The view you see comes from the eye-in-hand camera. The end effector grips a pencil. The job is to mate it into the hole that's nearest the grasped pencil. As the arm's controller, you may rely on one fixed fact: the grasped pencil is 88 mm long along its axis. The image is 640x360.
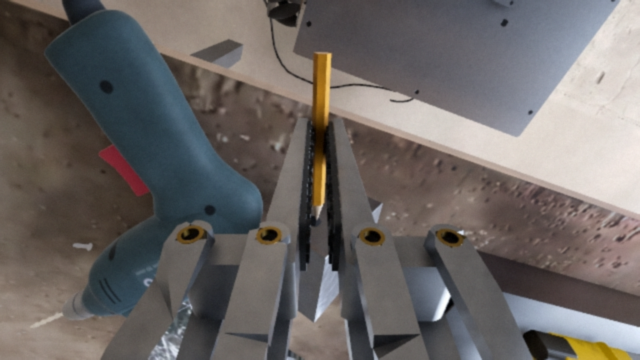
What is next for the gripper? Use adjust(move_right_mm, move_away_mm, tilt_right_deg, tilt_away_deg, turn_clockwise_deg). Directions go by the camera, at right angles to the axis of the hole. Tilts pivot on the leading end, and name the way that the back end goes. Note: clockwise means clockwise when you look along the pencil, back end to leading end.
adjust(-2.6, 2.4, 5, -1, 0)

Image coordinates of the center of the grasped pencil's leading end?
(316, 220)

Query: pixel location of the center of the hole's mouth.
(311, 220)

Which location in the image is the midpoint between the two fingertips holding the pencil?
(319, 141)

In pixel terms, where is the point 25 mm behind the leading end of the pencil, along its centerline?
(317, 181)

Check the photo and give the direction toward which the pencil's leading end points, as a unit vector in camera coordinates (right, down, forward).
[-0.03, 0.87, 0.48]

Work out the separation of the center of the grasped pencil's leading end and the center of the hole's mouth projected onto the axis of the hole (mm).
2.8 mm

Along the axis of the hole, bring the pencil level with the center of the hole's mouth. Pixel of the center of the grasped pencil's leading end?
(316, 224)

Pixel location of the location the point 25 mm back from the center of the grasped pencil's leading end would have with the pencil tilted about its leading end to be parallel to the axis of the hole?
(322, 182)
